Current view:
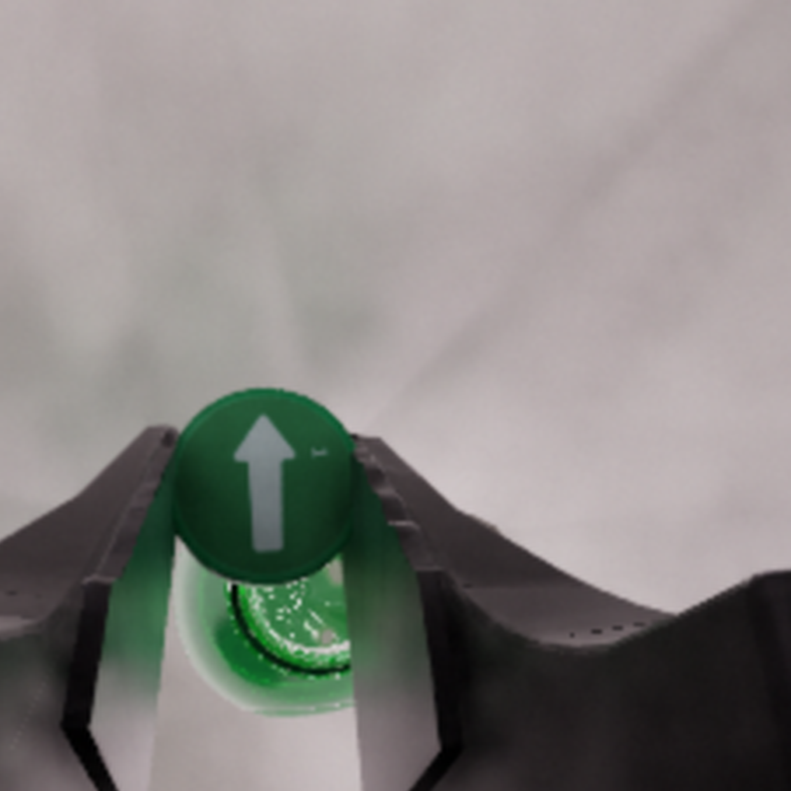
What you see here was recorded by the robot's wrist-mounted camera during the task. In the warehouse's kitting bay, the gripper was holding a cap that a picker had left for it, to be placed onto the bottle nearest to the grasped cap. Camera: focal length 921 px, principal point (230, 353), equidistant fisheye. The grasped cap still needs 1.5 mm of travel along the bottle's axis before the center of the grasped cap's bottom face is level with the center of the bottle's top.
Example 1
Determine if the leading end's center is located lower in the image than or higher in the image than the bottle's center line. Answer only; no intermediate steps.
higher

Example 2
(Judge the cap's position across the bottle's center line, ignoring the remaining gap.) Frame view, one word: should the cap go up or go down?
down

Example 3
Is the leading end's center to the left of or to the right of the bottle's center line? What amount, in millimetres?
left, 9.7 mm

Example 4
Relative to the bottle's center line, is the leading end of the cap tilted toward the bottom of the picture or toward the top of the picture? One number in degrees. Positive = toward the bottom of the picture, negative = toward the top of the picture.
-1

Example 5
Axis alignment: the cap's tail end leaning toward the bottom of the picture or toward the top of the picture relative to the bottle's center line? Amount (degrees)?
down, 1°
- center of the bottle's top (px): (325, 584)
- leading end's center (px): (263, 493)
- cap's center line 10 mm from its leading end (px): (265, 486)
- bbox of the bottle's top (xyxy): [247, 507, 402, 662]
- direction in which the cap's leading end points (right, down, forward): [0.01, 0.26, 0.97]
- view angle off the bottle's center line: 5°
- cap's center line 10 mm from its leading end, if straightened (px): (264, 485)
